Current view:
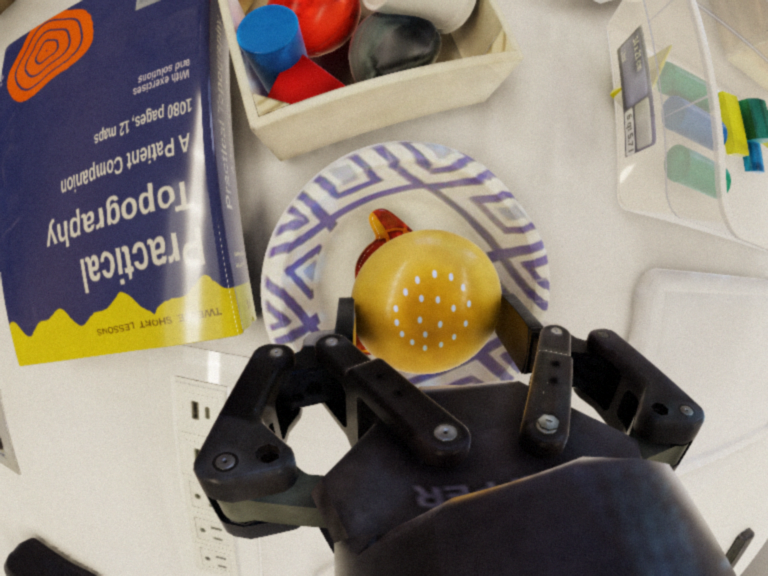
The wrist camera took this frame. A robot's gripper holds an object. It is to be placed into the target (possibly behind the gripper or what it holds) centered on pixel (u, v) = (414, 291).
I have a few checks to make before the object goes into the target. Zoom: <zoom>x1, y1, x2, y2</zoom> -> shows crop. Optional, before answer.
<zoom>170, 90, 610, 530</zoom>
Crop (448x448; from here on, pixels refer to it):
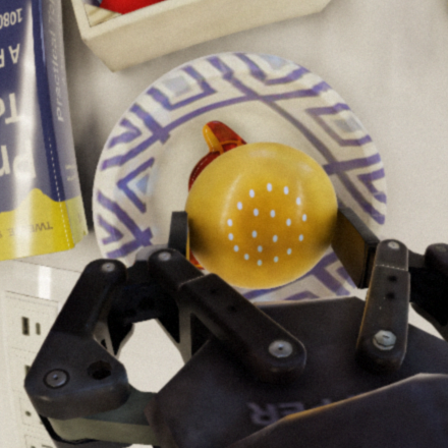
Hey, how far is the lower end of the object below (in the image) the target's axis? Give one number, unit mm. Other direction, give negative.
5
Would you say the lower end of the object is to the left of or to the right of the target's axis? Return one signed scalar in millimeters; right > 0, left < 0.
5
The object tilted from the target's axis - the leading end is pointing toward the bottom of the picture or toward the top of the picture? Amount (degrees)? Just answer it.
12.5° up
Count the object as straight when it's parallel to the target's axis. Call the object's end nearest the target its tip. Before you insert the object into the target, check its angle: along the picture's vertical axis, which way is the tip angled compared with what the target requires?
Up
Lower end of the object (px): (262, 218)
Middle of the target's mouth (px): (249, 205)
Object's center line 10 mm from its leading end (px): (266, 227)
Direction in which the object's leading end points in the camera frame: [-0.07, -0.33, 0.94]
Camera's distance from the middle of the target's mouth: 18.0 cm
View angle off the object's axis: 24.5°
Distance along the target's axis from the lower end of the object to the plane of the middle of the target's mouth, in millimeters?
Can't tell exactly when looking along the axis: probably 0 to 13 mm. A look from the side would settle it.
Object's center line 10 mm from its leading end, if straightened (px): (266, 222)
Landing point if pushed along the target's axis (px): (259, 215)
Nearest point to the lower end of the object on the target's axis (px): (252, 207)
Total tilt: 12.5°
